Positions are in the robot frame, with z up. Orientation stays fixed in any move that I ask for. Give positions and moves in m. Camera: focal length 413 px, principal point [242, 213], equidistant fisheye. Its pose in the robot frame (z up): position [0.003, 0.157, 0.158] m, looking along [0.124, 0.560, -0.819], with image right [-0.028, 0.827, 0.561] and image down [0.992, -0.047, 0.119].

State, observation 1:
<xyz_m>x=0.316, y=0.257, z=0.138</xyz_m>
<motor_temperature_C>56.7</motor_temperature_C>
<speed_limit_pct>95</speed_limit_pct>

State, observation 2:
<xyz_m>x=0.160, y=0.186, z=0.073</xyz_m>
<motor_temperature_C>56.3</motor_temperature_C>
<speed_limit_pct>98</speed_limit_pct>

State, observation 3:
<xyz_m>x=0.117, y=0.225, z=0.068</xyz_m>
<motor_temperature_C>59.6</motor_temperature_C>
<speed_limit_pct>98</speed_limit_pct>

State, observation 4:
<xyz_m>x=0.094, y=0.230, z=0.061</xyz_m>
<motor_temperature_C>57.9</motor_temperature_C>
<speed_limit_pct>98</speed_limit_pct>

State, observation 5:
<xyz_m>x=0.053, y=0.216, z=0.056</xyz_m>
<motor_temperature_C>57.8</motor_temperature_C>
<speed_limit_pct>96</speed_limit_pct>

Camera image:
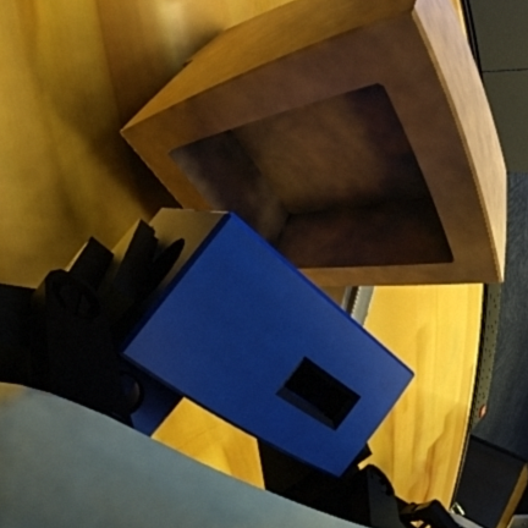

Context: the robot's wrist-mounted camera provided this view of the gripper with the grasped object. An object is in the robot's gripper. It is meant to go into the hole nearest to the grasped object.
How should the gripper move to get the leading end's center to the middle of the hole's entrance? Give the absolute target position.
x=0.033, y=0.237, z=0.048
